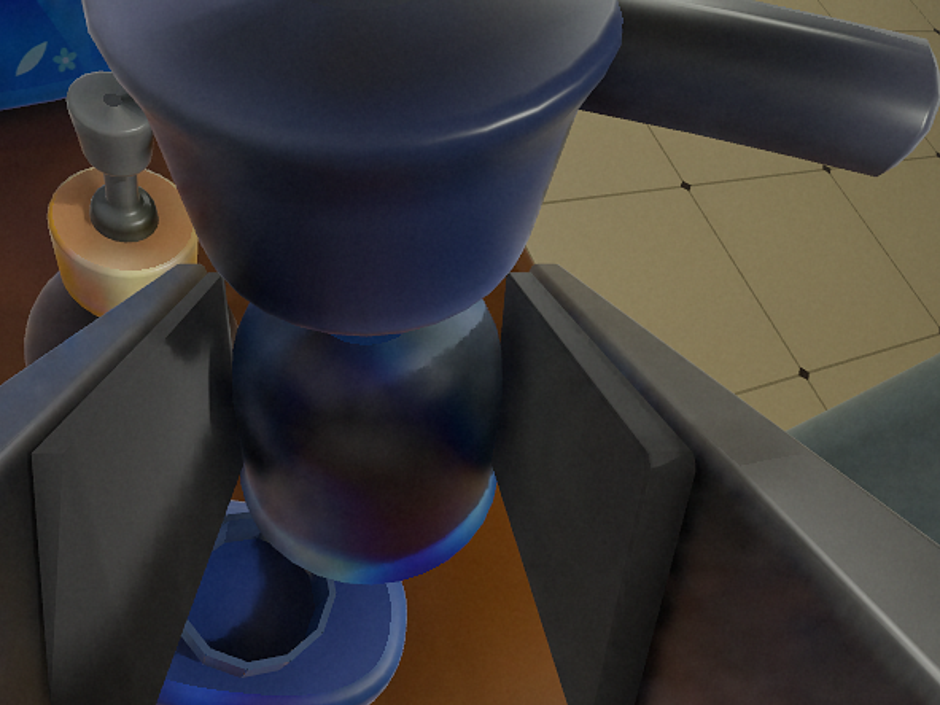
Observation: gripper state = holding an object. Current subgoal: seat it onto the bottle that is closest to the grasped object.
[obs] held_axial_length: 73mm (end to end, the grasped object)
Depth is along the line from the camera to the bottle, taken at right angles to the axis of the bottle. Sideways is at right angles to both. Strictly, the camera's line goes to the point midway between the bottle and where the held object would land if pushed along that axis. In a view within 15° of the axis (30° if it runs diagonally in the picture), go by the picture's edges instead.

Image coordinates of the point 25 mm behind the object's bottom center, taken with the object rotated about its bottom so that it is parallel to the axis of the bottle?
(418, 382)
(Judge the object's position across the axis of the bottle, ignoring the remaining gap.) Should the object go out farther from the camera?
No
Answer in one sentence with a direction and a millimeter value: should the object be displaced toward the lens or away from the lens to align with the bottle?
It should be displaced 17.7 mm toward the lens.
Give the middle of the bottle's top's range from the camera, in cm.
13.7 cm
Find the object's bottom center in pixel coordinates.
(369, 457)
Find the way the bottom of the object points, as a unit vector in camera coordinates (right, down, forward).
[-0.01, 0.43, 0.90]
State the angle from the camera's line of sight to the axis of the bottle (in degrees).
13
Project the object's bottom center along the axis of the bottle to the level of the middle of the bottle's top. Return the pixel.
(323, 527)
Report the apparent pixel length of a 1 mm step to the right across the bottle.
5.0
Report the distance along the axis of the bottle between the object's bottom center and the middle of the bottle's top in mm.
Hard to tell from nearly end-on: probably 36 to 51 mm. A side view would help.
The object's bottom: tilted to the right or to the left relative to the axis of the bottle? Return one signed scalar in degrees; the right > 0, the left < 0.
14
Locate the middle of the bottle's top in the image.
(257, 585)
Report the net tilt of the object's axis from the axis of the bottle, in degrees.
15
